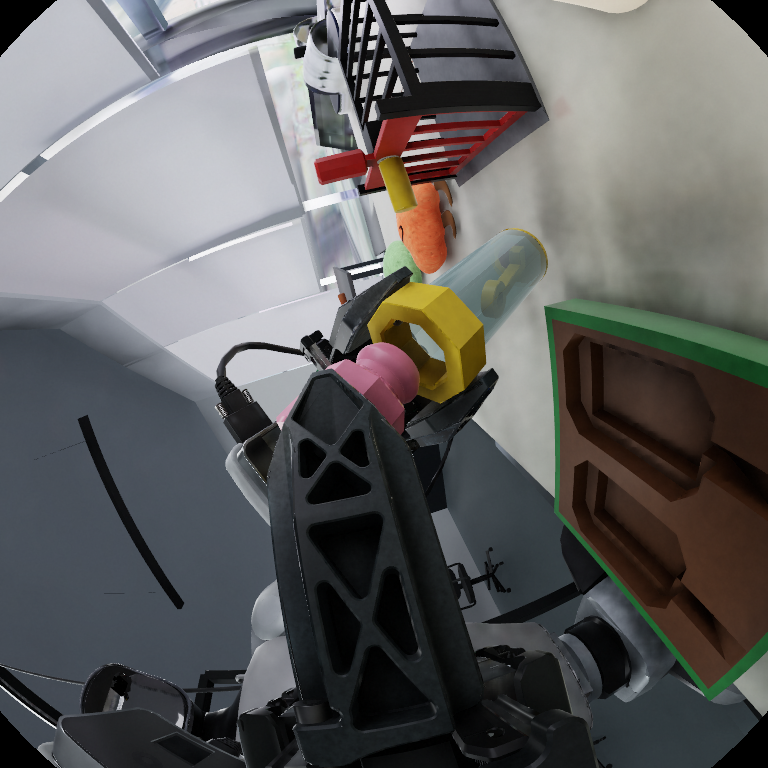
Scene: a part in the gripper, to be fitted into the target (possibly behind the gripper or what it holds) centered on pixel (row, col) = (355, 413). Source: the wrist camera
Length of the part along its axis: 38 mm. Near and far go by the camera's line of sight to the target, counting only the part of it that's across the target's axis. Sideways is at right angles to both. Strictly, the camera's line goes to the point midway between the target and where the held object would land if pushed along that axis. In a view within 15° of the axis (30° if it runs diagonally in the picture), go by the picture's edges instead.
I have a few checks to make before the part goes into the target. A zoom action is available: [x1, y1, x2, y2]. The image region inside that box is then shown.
[340, 290, 480, 430]
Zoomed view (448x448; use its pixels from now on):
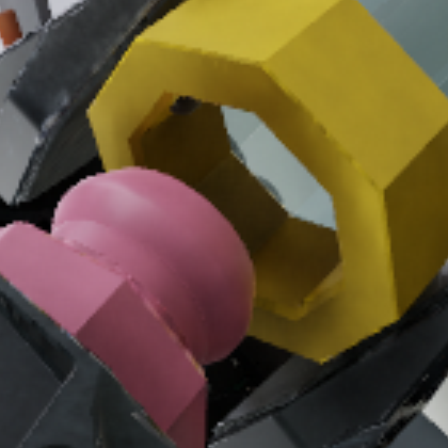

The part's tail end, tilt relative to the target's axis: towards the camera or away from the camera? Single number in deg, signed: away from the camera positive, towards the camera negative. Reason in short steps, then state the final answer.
If it were straight, the part would be seen about 58° from end-on
It's seen about 58° from end-on
Its tail end leans 58 - 58 = 0°
Final answer: 0

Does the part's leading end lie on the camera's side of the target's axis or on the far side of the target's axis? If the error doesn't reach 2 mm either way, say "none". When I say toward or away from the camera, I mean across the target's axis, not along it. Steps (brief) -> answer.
Leading end at (176, 243), target at (233, 210)
Gap along the axis ≈ 3.8 mm
Pushed straight in, it lands at (200, 221)
Its miss has a component of 32.0 px away from the camera
Scale that way ≈ 5.74 px/mm
Offset = 32.0 / 5.74 = 5.6 mm
Final answer: Far side

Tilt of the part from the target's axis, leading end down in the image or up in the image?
Up

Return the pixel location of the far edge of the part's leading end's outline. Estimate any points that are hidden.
(139, 278)

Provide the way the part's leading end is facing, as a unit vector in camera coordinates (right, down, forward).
[0.58, -0.65, 0.49]

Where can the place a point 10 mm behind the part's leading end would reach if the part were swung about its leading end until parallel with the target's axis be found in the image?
(108, 304)

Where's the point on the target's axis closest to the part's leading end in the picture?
(209, 233)

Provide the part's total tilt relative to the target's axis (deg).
5°
